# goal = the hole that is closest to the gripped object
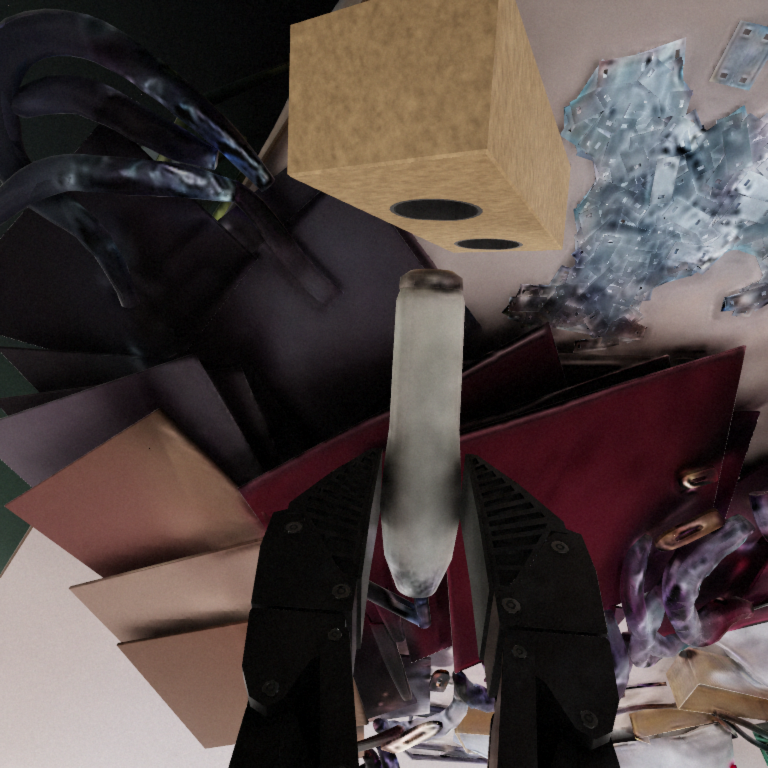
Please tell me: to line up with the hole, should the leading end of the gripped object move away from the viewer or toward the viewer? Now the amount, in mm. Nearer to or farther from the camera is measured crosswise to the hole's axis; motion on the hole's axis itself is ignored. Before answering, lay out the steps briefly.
Leading end at (431, 271), hole at (435, 211)
Gap along the axis ≈ 19.8 mm
Pushed straight in, it lands at (435, 215)
Its miss has a component of 4.4 px away from the viewer
Scale that way ≈ 0.67 px/mm
Offset = 4.4 / 0.67 = 6.6 mm
Final answer: 6.6 mm toward
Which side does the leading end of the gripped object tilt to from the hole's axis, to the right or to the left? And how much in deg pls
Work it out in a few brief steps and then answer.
Leading end at (431, 271)
50 mm back along its center line: (425, 406)
If it were straight, that would be at (423, 406)
The difference has a component of 1.8 px to the right
At about 2.64 px/mm, that's 1.8 / 2.64 = 0.7 mm
Its tail end leans asin(0.7 / 50) = 1° that way, so its leading end points to the left
Final answer: 1 degree left
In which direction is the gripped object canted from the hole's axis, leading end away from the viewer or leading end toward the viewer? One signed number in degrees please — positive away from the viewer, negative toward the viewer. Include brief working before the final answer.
If it were straight, the gripped object would be seen about 84° from end-on
It's seen about 83° from end-on
Its tail end leans 84 - 83 = 1° toward the viewer, so its leading end points away from the viewer
Final answer: 1
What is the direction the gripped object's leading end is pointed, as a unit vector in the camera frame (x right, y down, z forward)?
[0.04, -0.99, -0.12]
